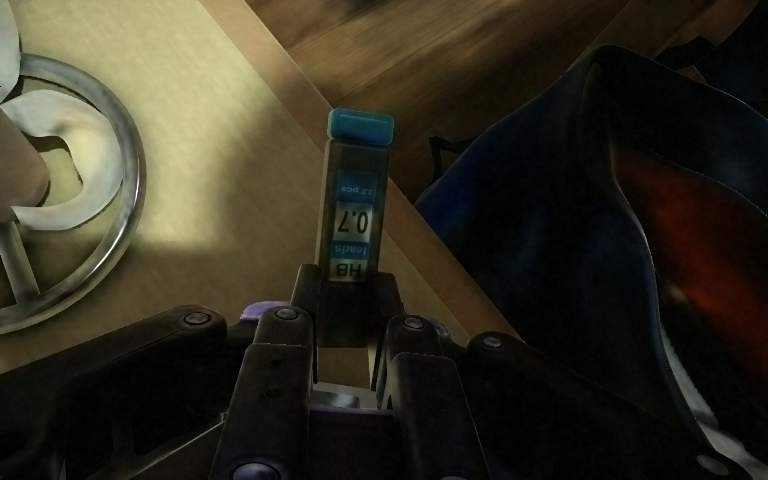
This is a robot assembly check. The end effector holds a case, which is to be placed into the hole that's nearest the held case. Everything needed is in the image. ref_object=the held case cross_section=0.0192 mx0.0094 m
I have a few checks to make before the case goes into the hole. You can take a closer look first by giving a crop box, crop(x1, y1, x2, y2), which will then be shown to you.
crop(130, 50, 560, 480)
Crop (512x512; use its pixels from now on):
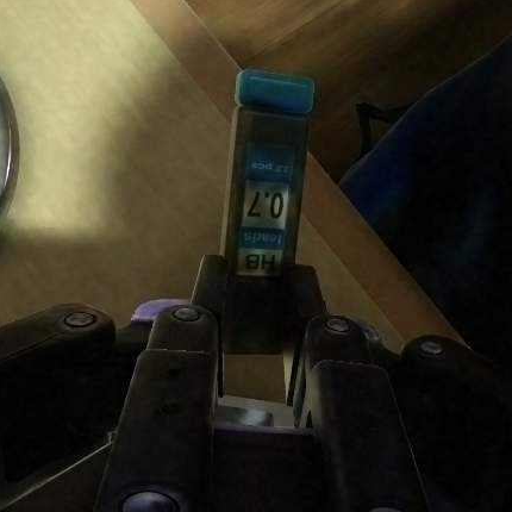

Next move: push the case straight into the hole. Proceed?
Not yet. Tilt the case's back end 5° to the right, pivoting on its leading end. Twist it 11° clockwise, as seen from its back end. Then slide it straight in.

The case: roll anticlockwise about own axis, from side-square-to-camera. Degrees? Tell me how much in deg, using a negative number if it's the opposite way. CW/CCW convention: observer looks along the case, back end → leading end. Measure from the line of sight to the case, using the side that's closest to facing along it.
+14

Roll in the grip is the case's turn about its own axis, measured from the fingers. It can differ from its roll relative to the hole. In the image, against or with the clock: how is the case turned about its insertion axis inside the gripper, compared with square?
against the clock

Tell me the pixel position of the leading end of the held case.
[247, 350]

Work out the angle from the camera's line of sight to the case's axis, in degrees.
69°

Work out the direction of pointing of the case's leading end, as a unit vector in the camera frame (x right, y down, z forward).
[-0.11, 0.98, 0.15]

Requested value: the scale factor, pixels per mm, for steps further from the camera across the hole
1.6

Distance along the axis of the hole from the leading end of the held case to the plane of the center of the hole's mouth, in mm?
19.6 mm

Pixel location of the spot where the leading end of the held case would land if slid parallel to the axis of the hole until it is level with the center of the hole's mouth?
[234, 417]

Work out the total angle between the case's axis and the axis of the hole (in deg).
5°
